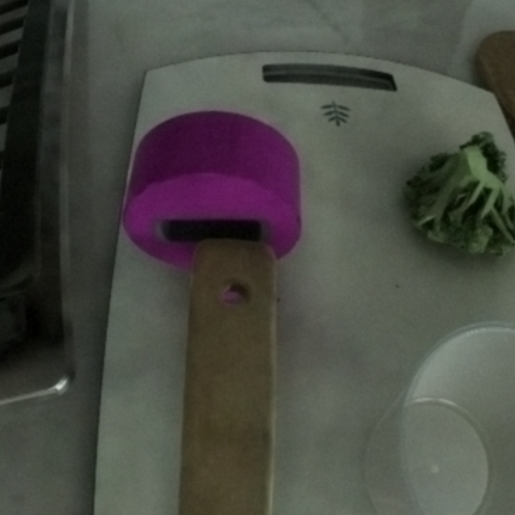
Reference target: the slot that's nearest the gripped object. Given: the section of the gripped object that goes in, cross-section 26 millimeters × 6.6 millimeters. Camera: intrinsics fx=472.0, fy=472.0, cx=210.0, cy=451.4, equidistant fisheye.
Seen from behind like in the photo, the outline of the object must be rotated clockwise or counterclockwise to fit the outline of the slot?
counterclockwise
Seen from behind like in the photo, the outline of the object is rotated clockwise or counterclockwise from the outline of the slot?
clockwise
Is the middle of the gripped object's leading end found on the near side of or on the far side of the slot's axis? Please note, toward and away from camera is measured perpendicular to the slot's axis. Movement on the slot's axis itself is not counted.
Far side
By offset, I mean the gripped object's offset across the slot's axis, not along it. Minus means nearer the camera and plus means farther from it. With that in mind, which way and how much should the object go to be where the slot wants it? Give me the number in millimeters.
-3 mm
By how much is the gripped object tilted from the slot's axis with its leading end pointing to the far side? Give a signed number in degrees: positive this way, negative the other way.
0
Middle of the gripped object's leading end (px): [235, 242]
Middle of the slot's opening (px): [211, 230]
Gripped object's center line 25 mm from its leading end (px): [232, 312]
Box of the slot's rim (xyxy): [158, 220, 262, 242]
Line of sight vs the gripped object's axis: 57°
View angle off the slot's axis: 56°
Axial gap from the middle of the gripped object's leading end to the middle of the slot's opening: 0.2 cm
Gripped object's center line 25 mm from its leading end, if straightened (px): [231, 312]
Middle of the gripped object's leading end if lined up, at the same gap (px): [210, 235]
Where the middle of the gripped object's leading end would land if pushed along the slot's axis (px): [235, 238]
